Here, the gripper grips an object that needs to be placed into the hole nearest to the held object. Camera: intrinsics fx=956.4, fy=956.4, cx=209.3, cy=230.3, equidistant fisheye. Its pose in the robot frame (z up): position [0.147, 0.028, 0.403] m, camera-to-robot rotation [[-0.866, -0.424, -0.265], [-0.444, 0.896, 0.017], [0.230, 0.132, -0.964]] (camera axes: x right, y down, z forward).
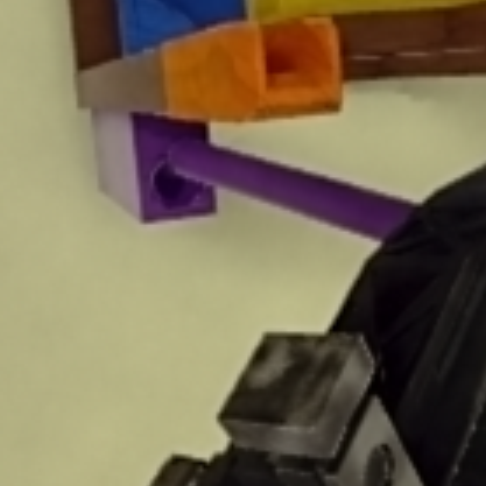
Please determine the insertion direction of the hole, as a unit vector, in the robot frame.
[0.00, 0.00, -1.00]
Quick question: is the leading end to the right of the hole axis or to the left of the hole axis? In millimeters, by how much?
0.2 mm right
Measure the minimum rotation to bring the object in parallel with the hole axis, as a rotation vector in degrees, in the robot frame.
[-3, 22, 0]
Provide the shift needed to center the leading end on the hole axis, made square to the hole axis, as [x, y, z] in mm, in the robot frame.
[-3.0, 6.4, 0.0]
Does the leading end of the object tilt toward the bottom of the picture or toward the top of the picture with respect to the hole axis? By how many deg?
7 degrees up
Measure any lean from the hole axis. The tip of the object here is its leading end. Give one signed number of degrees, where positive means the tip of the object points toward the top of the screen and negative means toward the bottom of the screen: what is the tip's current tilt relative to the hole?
7
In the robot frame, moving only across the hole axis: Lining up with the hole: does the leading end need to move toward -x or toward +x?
-x
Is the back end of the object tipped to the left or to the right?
right
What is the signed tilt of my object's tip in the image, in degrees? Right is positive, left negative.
-21°
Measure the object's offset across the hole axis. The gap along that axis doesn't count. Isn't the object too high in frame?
Yes
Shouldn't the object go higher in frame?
No
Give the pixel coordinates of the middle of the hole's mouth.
[176, 181]
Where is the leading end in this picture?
[179, 154]
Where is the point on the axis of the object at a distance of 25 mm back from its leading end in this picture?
[238, 172]
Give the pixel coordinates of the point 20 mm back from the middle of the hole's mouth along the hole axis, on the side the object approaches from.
[193, 188]
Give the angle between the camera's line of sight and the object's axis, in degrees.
34
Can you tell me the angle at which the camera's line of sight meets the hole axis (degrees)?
12
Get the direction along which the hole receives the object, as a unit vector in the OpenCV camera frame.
[-0.23, -0.13, 0.96]
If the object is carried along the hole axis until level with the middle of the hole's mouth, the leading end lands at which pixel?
[177, 153]
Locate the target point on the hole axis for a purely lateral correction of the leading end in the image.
[179, 182]
